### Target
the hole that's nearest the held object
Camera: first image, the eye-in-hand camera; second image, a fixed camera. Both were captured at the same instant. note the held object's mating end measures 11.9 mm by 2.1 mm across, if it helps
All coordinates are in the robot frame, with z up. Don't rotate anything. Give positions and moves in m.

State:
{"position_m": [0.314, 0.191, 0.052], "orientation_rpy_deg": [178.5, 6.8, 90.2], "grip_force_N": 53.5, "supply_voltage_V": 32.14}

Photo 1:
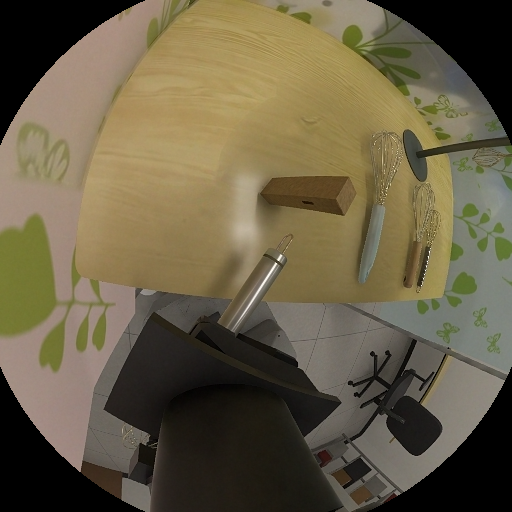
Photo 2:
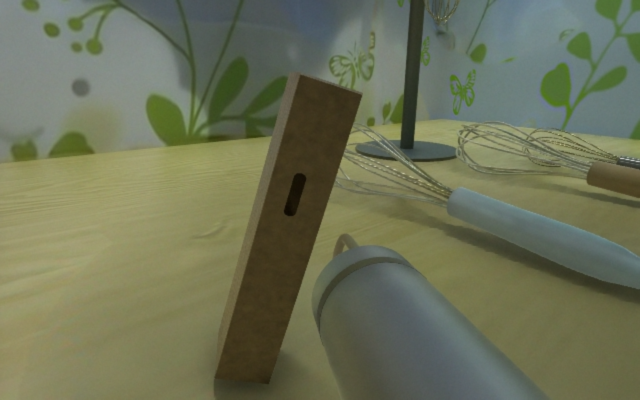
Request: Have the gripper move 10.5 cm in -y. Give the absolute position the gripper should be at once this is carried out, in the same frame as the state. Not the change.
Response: [0.314, 0.086, 0.052]
